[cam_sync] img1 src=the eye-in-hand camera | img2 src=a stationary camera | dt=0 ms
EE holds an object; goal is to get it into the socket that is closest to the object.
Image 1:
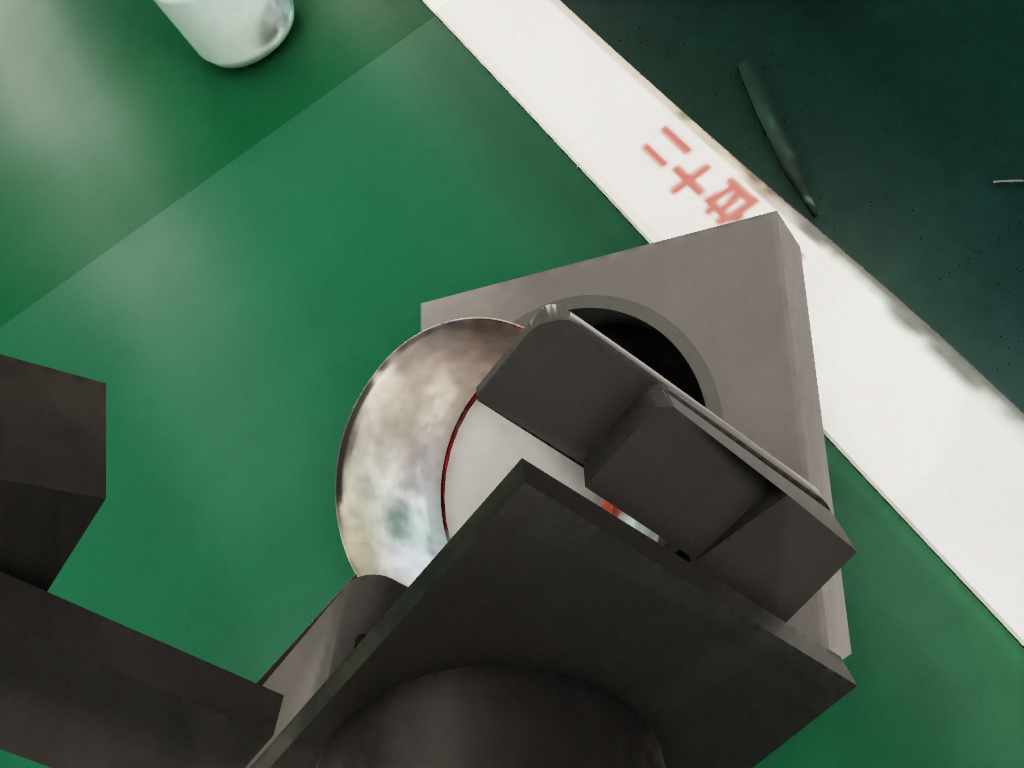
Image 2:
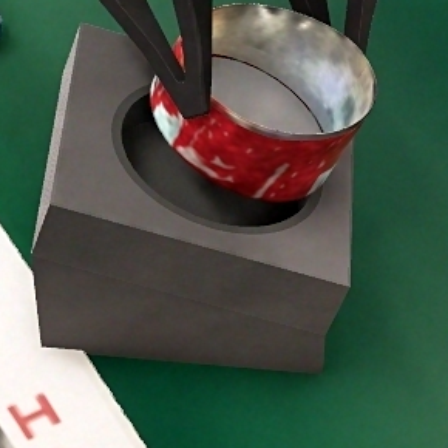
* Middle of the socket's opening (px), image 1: [572, 439]
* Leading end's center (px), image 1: [543, 483]
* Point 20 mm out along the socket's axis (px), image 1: [539, 430]
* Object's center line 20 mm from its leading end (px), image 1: [500, 477]
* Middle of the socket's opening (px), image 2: [217, 154]
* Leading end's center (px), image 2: [240, 127]
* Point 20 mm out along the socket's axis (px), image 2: [232, 120]
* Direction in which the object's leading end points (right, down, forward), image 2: [-0.39, 0.62, 0.68]
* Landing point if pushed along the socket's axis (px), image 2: [235, 138]
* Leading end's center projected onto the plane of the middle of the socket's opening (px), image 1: [554, 485]
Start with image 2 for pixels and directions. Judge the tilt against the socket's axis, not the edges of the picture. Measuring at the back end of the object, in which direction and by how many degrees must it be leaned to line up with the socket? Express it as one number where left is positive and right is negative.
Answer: +7°
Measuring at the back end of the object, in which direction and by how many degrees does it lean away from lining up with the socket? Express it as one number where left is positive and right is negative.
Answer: -7°
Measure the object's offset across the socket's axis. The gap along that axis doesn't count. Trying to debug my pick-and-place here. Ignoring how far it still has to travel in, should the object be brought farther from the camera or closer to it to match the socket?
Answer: Closer
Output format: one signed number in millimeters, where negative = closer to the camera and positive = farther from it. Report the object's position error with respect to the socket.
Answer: 14.6
